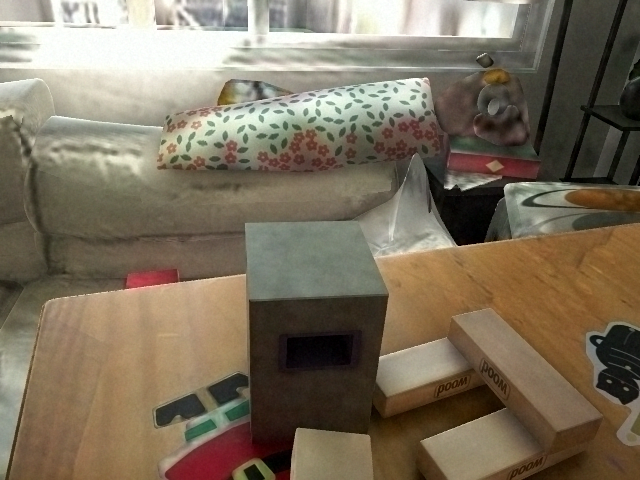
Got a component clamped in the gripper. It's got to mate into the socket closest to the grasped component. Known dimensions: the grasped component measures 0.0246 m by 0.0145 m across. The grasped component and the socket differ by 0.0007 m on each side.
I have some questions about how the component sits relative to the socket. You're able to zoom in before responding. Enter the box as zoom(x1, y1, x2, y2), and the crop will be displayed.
zoom(150, 250, 380, 480)
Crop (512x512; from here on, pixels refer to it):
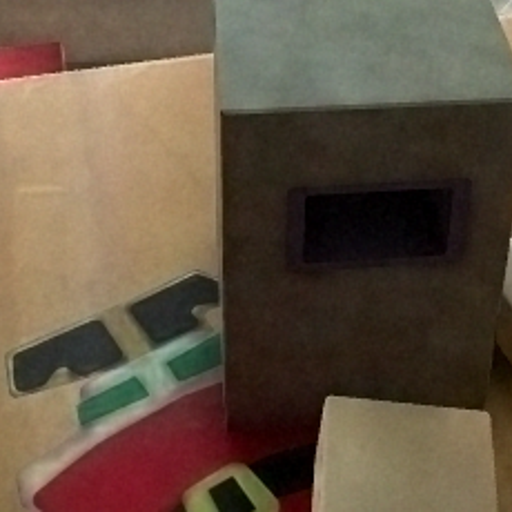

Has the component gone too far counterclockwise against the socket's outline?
No

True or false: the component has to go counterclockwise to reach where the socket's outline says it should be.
True.

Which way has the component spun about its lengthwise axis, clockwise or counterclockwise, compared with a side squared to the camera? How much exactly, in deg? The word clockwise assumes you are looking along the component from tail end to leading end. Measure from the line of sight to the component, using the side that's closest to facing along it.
Clockwise, 9°

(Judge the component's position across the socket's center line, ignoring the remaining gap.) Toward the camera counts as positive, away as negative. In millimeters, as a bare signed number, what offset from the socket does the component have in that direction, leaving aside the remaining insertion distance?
-5.1

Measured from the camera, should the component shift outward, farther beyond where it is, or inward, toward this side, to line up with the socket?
Inward

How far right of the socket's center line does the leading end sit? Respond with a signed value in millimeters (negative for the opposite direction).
-2.9

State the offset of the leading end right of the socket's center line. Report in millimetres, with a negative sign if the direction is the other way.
-2.9

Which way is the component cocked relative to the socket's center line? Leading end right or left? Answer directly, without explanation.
Right

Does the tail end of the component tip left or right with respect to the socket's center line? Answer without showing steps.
Left
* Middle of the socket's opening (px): [377, 226]
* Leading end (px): [401, 432]
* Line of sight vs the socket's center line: 44°
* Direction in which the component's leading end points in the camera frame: [0.01, -0.52, 0.85]
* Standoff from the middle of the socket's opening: 38.8 mm
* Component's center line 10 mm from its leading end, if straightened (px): [412, 491]
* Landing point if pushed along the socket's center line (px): [366, 250]
